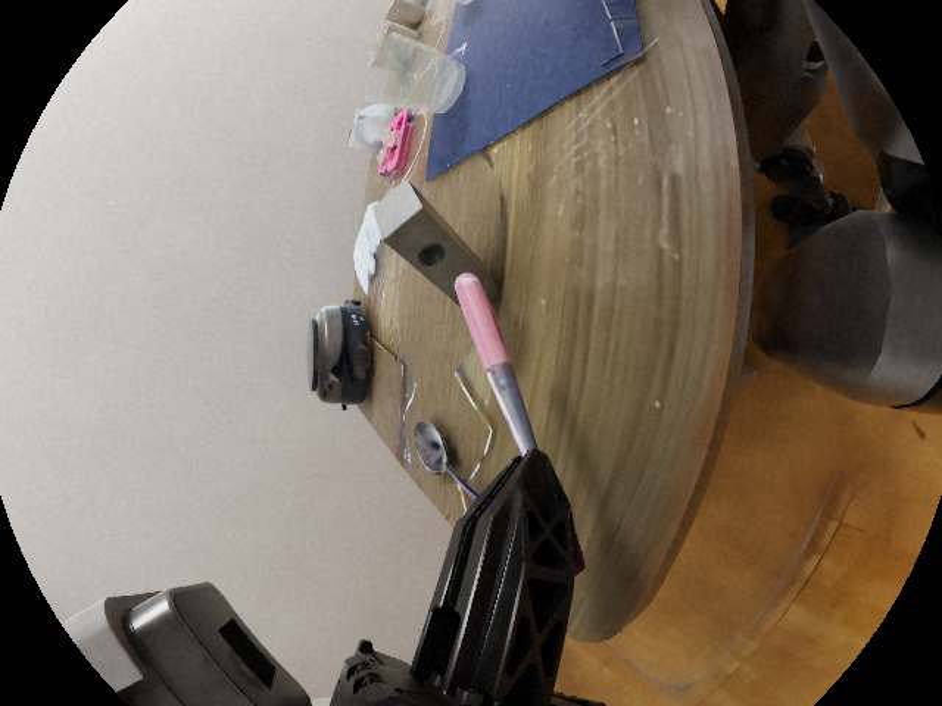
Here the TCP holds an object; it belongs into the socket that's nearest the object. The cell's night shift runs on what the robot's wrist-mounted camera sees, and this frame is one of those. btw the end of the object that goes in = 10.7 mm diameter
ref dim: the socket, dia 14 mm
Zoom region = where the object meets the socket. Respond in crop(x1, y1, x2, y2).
crop(380, 150, 580, 350)
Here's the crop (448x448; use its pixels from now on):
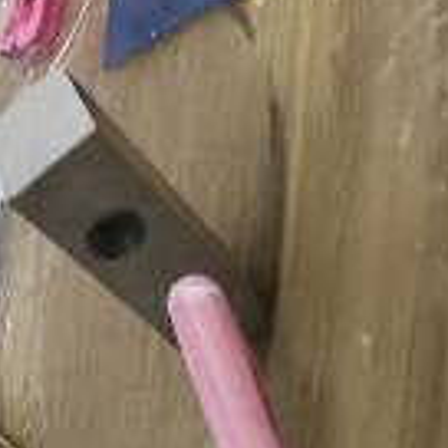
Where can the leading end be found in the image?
(188, 284)
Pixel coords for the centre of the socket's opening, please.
(116, 234)
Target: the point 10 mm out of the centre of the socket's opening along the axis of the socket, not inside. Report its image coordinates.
(128, 260)
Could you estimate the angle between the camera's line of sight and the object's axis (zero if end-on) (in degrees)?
52
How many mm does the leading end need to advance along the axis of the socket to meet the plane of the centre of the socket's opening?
33.3 mm
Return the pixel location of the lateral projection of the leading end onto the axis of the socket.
(162, 331)
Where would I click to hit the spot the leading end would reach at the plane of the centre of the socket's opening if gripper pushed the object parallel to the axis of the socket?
(136, 191)
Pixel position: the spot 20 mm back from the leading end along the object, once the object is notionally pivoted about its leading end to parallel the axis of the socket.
(228, 356)
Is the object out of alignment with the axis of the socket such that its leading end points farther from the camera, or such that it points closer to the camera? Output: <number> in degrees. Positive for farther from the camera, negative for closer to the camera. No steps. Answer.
-8
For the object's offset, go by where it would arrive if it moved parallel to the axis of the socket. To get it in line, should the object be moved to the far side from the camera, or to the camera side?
To the far side from the camera, 8.3 mm.
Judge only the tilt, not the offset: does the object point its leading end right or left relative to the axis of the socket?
right
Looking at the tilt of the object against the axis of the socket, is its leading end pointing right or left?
right
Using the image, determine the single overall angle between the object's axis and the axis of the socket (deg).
10
